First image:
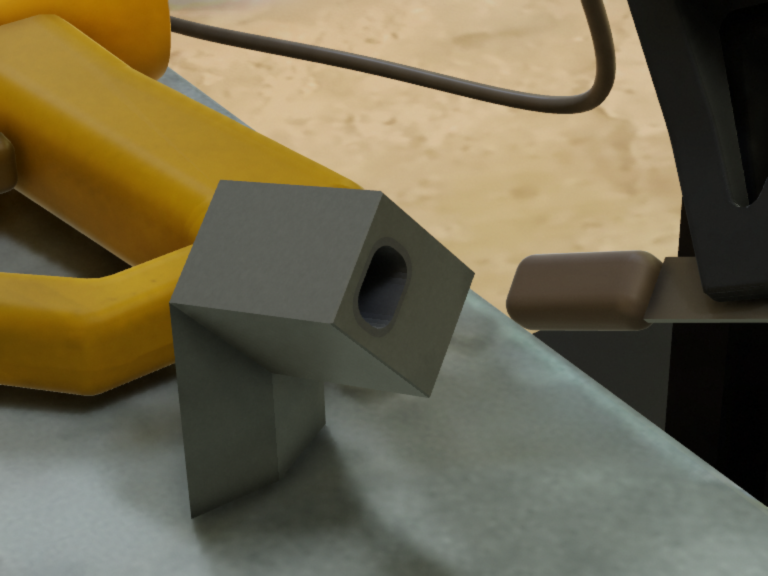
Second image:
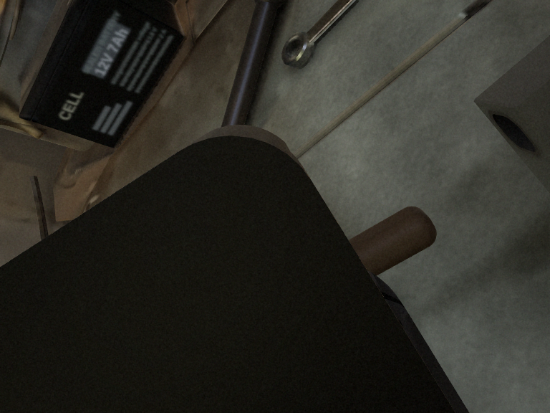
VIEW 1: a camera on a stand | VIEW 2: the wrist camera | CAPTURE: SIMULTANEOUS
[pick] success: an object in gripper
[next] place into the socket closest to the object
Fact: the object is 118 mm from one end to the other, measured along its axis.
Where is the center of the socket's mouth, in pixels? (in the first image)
[382, 287]
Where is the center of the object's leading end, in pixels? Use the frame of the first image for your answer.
[520, 292]
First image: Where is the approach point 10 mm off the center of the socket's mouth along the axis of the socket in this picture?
[422, 291]
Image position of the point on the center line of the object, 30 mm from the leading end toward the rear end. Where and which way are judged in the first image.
[641, 290]
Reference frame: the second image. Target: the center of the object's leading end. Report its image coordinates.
[429, 219]
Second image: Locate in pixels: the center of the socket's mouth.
[513, 132]
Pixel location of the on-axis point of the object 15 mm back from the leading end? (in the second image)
[379, 247]
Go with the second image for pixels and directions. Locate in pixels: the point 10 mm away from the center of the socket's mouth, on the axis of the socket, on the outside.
[481, 158]
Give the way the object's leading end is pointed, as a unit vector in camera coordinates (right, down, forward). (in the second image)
[0.84, -0.51, -0.17]
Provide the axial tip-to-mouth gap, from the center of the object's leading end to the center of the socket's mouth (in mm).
30.2 mm
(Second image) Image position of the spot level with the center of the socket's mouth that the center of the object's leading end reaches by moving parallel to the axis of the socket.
[525, 142]
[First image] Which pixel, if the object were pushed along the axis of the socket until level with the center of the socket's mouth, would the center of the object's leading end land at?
[396, 278]
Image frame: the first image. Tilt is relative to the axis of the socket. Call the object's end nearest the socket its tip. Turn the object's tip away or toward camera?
toward
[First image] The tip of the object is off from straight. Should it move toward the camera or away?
toward
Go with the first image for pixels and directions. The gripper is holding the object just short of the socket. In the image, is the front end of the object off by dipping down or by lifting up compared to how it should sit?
down
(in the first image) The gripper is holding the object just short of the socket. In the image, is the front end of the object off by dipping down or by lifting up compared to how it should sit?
down
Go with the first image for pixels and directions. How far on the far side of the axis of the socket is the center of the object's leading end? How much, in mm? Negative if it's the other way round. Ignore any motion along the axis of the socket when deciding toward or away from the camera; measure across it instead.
3.9
